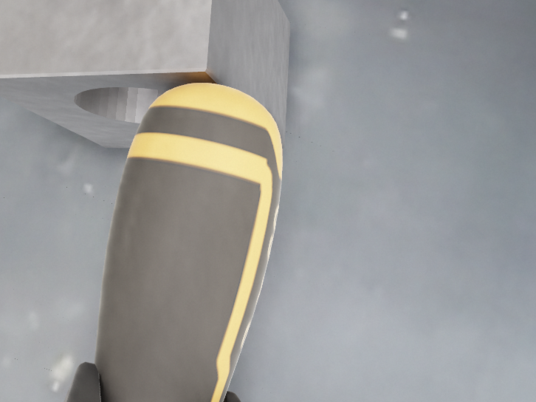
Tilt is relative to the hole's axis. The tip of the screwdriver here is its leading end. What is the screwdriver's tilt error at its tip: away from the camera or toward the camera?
The tip is off by 2° toward the camera.

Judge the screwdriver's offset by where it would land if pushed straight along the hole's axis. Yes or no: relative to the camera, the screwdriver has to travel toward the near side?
No

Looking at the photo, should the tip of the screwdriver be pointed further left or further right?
It should be pointed further left.

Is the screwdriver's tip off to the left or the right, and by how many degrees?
The right, 9°

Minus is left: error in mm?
17.0 mm

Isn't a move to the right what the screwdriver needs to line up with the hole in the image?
No
